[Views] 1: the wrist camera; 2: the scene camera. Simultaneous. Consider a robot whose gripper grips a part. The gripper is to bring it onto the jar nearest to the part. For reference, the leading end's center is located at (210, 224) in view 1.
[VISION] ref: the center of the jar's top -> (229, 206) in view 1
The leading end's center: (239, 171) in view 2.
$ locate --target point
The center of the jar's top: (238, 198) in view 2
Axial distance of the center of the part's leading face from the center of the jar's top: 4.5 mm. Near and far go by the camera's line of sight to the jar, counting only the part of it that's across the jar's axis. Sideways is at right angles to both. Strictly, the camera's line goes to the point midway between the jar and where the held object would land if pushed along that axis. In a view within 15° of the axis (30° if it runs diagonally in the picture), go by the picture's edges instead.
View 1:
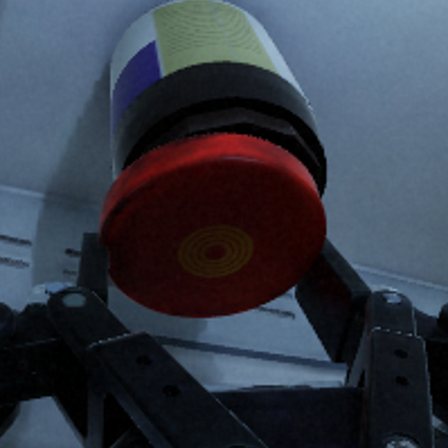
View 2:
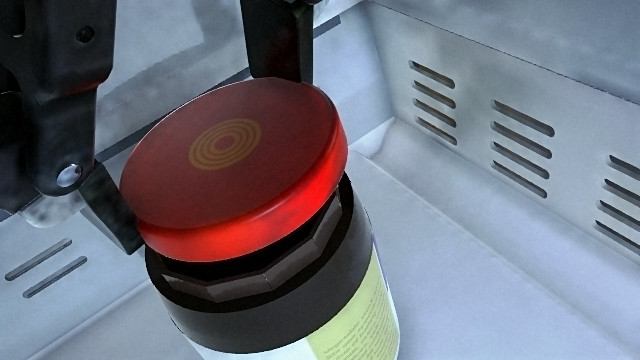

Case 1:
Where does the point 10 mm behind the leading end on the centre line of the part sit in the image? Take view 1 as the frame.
(215, 249)
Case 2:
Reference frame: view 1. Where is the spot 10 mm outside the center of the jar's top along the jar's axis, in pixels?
(234, 230)
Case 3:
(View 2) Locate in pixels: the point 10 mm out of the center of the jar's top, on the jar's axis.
(225, 174)
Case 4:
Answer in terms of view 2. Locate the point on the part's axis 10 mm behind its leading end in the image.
(226, 145)
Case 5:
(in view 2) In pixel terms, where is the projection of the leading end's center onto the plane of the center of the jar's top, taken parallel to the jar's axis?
(245, 182)
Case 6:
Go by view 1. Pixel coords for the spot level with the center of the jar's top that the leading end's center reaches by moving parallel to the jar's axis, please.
(208, 213)
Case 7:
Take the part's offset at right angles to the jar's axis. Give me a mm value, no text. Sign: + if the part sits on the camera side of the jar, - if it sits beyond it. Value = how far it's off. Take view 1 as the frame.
-1
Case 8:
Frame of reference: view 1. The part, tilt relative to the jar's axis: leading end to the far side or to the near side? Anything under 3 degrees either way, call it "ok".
ok
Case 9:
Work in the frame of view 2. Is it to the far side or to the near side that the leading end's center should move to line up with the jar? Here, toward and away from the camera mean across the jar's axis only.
Near side
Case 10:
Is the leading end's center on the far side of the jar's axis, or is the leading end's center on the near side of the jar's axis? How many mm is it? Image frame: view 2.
5 mm to the far side
